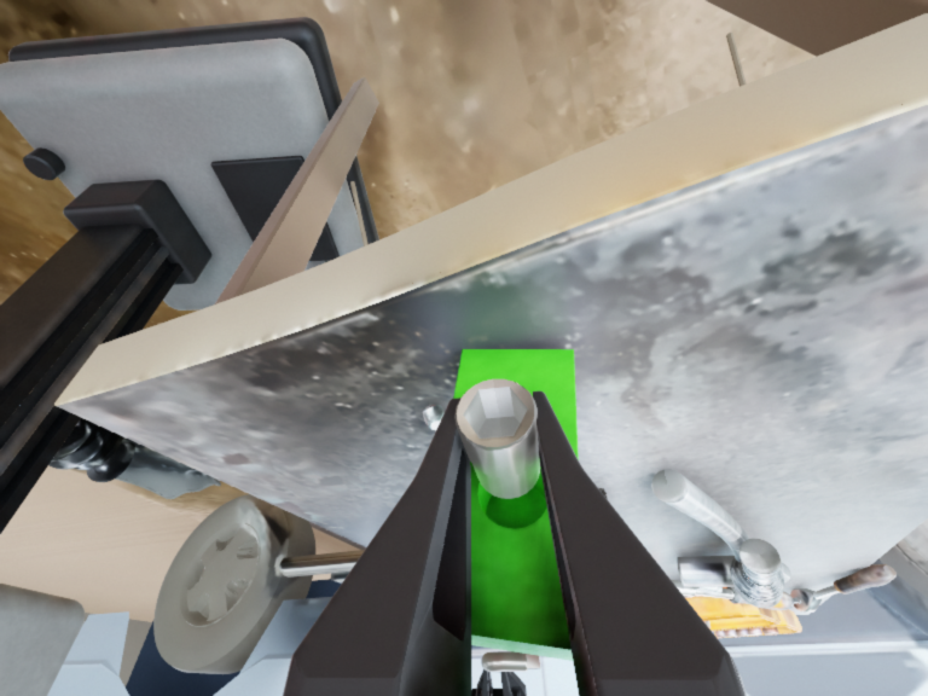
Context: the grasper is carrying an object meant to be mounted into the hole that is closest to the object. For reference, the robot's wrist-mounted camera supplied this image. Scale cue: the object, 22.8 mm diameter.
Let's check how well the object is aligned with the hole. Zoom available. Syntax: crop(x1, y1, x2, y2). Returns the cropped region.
crop(400, 370, 600, 570)
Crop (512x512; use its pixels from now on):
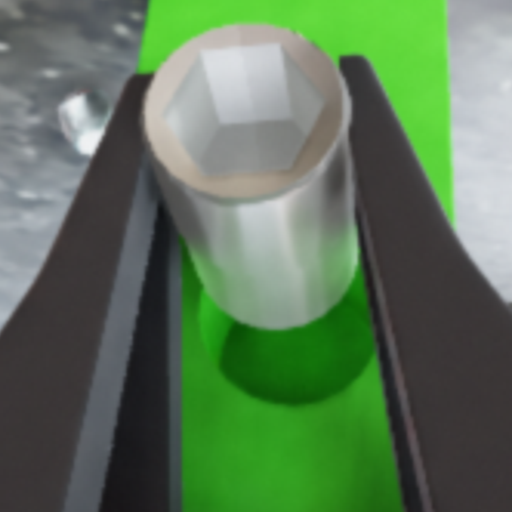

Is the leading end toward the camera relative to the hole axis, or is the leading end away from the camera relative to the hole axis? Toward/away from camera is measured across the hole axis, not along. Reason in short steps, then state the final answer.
Leading end at [275, 250], hole at [289, 310]
Gap along the axis ≈ 3.5 mm
Pushed straight in, it lands at [277, 260]
Its miss has a component of 51.2 px away from the camera
Scale that way ≈ 7.21 px/mm
Offset = 51.2 / 7.21 = 7.1 mm
So: Away

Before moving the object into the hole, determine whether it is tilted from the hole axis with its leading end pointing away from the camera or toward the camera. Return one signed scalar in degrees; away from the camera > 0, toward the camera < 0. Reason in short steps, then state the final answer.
If it were straight, the object would be seen about 24° from end-on
It's seen about 24° from end-on
Its rear end leans 24 - 24 = 0°
So: 0

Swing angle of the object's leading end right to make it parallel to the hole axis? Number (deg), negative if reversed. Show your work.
Leading end at [275, 250]
30 mm back along its center line: [250, 141]
If it were straight, that would be at [254, 139]
The difference has a component of 4.2 px left
At about 8.8 px/mm, that's 4.2 / 8.8 = 0.5 mm
Its rear end leans asin(0.5 / 30) = 1° that way, so its leading end points right
So: -1
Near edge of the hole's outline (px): [307, 405]
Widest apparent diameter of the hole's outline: 184 px
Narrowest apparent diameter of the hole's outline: 180 px
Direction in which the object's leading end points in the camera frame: [0.18, 0.63, 0.76]
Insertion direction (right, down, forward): [0.16, 0.64, 0.75]
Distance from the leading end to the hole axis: 7.1 mm
